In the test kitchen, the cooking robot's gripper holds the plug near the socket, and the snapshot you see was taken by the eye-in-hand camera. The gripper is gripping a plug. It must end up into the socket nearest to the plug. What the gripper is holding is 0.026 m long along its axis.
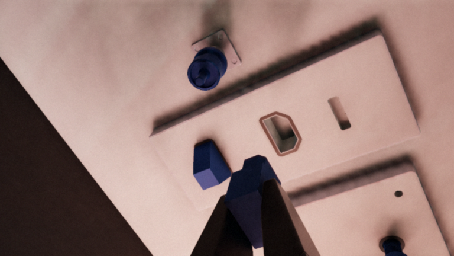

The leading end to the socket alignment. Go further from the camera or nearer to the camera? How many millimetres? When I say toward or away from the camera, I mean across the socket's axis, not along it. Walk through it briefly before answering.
Leading end at (264, 173), socket at (282, 133)
Gap along the axis ≈ 38.8 mm
Pushed straight in, it lands at (271, 125)
Its miss has a component of 6.2 px nearer to the camera
Scale that way ≈ 1.93 px/mm
Offset = 6.2 / 1.93 = 3.2 mm
Answer: Further, 3.2 mm
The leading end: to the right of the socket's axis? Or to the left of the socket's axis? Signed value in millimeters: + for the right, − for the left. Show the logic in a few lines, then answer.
Leading end at (264, 173), socket at (282, 133)
Gap along the axis ≈ 38.8 mm
Pushed straight in, it lands at (271, 125)
Its miss has a component of 11.6 px to the left
Scale that way ≈ 2.2 px/mm
Offset = 11.6 / 2.2 = 5.3 mm
Answer: -5.3
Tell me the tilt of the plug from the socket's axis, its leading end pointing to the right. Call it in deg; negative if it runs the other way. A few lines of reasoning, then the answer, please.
Leading end at (264, 173)
20 mm back along its center line: (258, 208)
If it were straight, that would be at (258, 207)
The difference has a component of 0.3 px to the left
At about 3.05 px/mm, that's 0.3 / 3.05 = 0.1 mm
Its tail end leans asin(0.1 / 20) = 0° that way
Answer: 0
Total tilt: 1 degree
